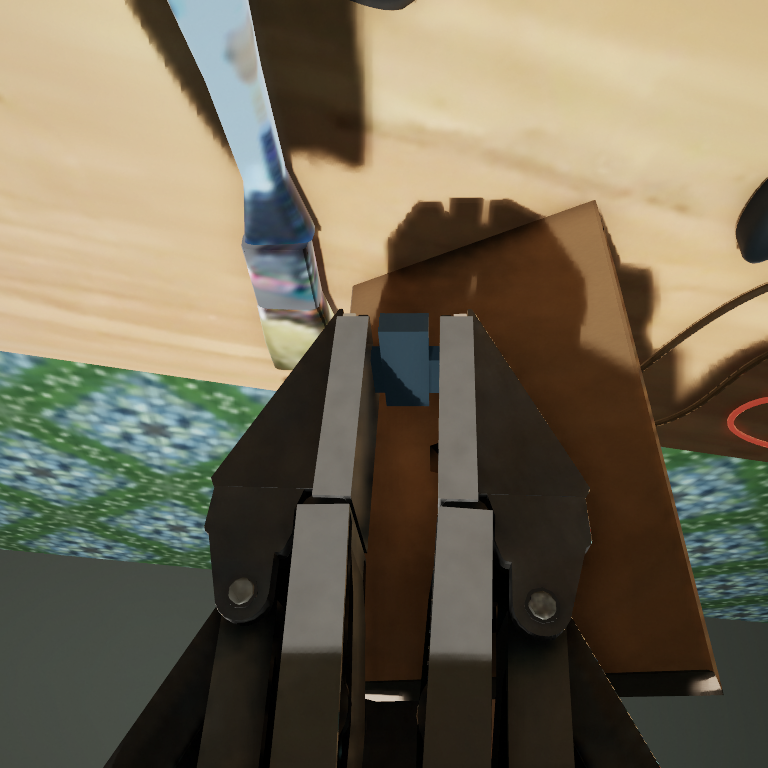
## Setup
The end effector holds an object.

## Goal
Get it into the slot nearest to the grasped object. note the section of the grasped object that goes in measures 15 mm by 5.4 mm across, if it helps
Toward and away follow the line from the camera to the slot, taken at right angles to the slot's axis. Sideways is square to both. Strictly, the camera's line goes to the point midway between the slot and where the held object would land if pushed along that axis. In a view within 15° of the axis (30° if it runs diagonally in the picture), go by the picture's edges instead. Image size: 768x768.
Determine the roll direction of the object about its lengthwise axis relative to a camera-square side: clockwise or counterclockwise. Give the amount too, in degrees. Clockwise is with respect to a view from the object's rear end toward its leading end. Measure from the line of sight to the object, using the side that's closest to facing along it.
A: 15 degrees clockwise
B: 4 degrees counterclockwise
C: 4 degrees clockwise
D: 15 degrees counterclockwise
C
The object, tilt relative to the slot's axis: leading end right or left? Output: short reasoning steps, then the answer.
Leading end at [408, 396]
20 mm back along its center line: [404, 334]
If it were straight, that would be at [361, 343]
The difference has a component of 38.1 px right
At about 5.32 px/mm, that's 38.1 / 5.32 = 7.2 mm
Its rear end leans asin(7.2 / 20) = 21° that way, so its leading end points left
So: left
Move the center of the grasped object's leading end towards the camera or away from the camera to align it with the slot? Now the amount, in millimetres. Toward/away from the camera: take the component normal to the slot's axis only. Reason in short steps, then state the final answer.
Leading end at [408, 396], slot at [465, 453]
Gap along the axis ≈ 28.3 mm
Pushed straight in, it lands at [458, 453]
Its miss has a component of 4.4 px away from the camera
Scale that way ≈ 3.39 px/mm
Offset = 4.4 / 3.39 = 1.3 mm
So: towards, 1.3 mm
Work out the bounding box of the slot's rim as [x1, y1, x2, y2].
[430, 431, 503, 474]
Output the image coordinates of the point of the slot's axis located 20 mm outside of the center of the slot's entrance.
[431, 414]
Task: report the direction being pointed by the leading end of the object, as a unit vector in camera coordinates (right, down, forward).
[0.07, 0.59, 0.80]
